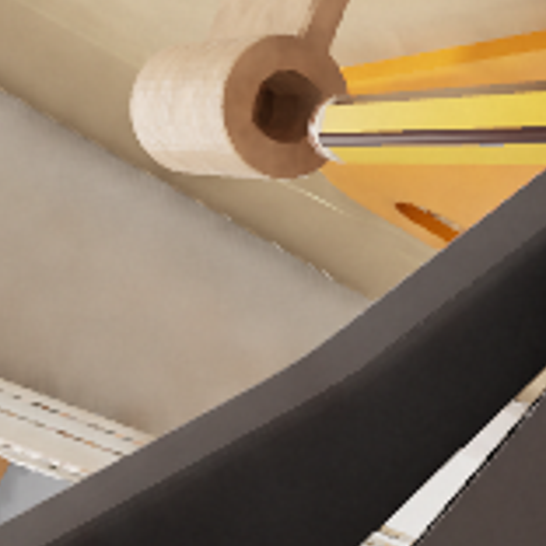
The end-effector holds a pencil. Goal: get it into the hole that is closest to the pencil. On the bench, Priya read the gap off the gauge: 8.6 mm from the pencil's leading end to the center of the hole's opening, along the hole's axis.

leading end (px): (332, 129)
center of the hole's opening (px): (287, 106)
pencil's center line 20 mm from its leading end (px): (426, 126)
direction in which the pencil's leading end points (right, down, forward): [-0.46, -0.02, 0.89]
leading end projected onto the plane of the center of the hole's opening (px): (293, 128)

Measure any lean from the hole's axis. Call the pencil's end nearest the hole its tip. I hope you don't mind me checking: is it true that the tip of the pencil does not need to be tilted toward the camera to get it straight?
No

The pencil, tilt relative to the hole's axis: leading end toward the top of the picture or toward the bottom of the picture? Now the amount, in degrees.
down, 1 degree

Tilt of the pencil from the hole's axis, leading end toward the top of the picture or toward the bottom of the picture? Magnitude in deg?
down, 1 degree
